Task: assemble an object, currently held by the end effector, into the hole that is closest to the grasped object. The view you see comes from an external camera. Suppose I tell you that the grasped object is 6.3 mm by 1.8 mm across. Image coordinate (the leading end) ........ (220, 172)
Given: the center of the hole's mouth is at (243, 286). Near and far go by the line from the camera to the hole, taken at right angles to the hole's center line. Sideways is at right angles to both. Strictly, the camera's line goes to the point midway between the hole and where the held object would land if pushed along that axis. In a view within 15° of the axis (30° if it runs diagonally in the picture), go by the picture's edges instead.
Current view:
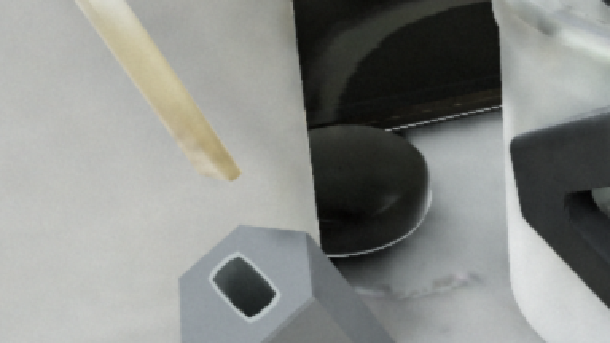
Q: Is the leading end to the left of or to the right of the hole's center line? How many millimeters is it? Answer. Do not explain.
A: 5.8 mm right
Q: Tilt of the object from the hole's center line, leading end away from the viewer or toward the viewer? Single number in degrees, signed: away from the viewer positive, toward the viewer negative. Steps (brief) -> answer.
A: Leading end at (220, 172)
10 mm back along its center line: (166, 95)
If it were straight, that would be at (168, 110)
The difference has a component of 16.4 px away from the viewer
At about 6.64 px/mm, that's 16.4 / 6.64 = 2.5 mm
Its back end leans asin(2.5 / 10) = 14° that way, so its leading end points toward the viewer
Final answer: -14
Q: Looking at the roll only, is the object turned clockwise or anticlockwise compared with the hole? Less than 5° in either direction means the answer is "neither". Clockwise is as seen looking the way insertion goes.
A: anticlockwise
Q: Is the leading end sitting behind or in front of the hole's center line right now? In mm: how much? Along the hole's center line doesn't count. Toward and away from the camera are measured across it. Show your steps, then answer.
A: Leading end at (220, 172), hole at (243, 286)
Gap along the axis ≈ 12.7 mm
Pushed straight in, it lands at (278, 241)
Its miss has a component of 12.6 px away from the viewer
Scale that way ≈ 6.67 px/mm
Offset = 12.6 / 6.67 = 1.9 mm
Final answer: 1.9 mm behind
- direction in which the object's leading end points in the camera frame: [0.37, 0.71, 0.60]
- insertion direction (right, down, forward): [0.29, 0.55, 0.78]
